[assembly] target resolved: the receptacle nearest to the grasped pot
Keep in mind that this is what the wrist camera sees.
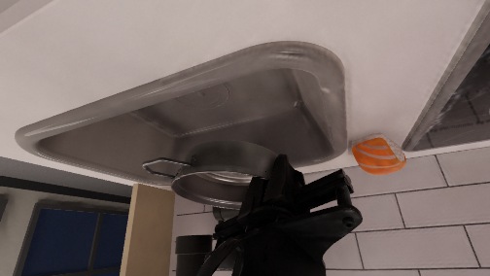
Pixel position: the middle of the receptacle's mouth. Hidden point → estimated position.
(201, 154)
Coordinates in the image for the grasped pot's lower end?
(235, 162)
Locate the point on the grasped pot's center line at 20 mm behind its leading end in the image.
(233, 183)
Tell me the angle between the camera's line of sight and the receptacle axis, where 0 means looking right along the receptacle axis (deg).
70
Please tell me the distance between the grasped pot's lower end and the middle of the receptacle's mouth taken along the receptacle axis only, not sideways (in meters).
0.007
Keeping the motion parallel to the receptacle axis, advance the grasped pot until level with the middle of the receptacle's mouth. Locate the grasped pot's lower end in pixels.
(235, 155)
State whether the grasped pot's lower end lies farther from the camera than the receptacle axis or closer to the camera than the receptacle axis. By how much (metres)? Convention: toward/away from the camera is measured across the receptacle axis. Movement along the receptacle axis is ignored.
Unclear from this view: probably between 0.003 m closer and 0.009 m farther. I'd look again from closer, or from another side.
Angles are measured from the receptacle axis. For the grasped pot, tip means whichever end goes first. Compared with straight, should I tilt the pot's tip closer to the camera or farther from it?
Closer to the camera.
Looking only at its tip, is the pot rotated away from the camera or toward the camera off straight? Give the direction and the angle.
Away from the camera, 6°
